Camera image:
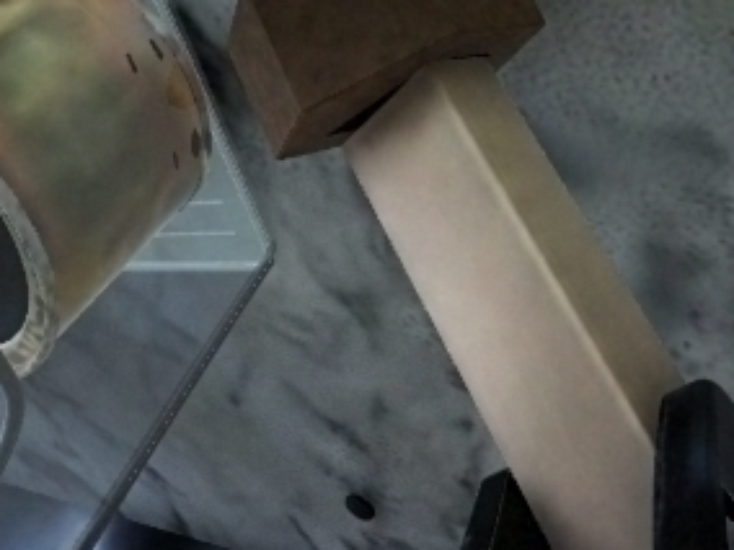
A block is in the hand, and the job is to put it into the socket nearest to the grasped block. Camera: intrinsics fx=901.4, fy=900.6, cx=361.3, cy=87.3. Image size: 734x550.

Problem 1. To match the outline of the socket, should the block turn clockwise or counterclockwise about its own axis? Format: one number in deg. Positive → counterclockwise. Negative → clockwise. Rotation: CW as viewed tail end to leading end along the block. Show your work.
Across its leading end, its midline runs from [369, 141] to [457, 57]
Matched to the socket, that would run from [366, 141] to [460, 57]
So it's rolled about 3° counterclockwise
Answer: -3
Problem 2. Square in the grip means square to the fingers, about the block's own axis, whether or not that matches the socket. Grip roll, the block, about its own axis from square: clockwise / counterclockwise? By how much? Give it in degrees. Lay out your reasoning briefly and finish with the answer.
Across its leading end, its midline runs from [369, 141] to [457, 57]
Square in the fingers, that would run from [359, 142] to [466, 57]
So it's rolled about 12° counterclockwise
Answer: counterclockwise, 12°
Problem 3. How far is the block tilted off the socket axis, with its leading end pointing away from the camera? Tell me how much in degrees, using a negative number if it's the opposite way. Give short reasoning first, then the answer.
If it were straight, the block would be seen about 79° from end-on
It's seen about 71° from end-on
Its tail end leans 79 - 71 = 8° closer to the camera, so its leading end points farther from the camera
Answer: 8
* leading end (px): [411, 101]
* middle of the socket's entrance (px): [408, 94]
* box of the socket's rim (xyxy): [325, 52, 493, 136]
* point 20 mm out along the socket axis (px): [460, 202]
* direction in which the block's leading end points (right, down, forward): [-0.45, -0.82, 0.36]
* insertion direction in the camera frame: [-0.41, -0.88, 0.23]
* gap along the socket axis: 2.0 mm
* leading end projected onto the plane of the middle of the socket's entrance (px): [406, 90]
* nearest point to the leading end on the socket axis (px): [413, 105]
